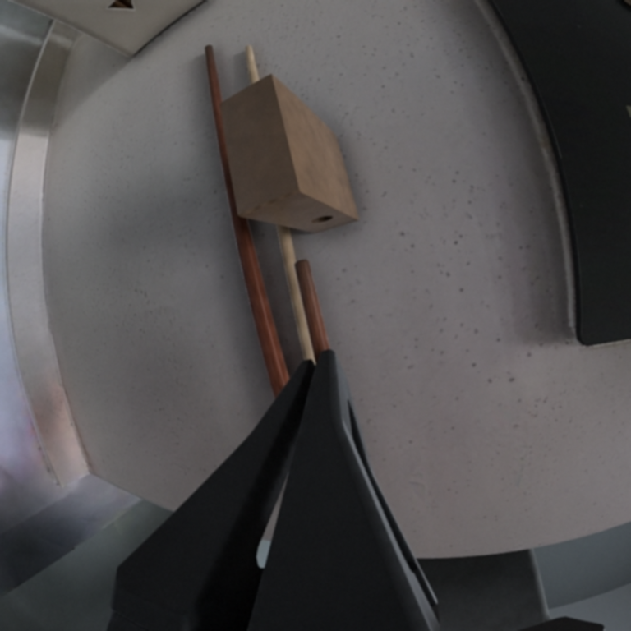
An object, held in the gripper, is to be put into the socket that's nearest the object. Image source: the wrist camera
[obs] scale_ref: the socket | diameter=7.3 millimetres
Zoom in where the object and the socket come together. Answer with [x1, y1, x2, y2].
[210, 200, 380, 370]
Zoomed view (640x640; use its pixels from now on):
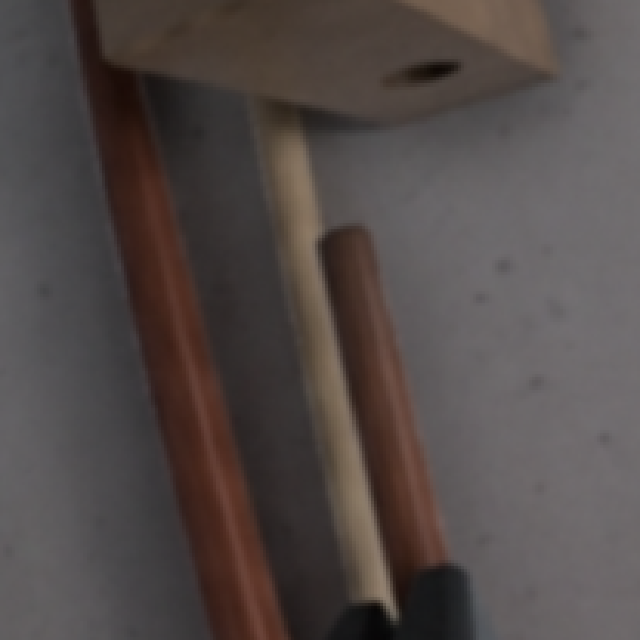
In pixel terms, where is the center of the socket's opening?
(420, 74)
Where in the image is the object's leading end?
(340, 229)
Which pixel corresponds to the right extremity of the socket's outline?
(462, 65)
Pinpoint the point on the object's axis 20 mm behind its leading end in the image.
(395, 469)
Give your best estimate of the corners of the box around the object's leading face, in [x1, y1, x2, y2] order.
[312, 221, 369, 237]
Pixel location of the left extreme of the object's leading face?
(312, 236)
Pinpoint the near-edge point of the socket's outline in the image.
(420, 64)
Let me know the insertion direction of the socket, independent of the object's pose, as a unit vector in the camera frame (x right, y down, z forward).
[-0.22, -0.97, -0.06]
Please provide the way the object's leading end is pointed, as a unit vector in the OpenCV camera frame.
[-0.22, -0.97, -0.05]
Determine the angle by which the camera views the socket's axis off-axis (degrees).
76°
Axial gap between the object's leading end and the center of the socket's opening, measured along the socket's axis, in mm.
13 mm
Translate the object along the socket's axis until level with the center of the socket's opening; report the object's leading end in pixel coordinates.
(308, 84)
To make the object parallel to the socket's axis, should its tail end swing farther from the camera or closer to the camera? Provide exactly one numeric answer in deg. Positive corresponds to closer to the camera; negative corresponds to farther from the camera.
0
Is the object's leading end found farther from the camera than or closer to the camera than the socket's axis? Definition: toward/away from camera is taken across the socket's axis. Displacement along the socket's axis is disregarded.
closer
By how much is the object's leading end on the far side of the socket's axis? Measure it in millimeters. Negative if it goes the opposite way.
-5
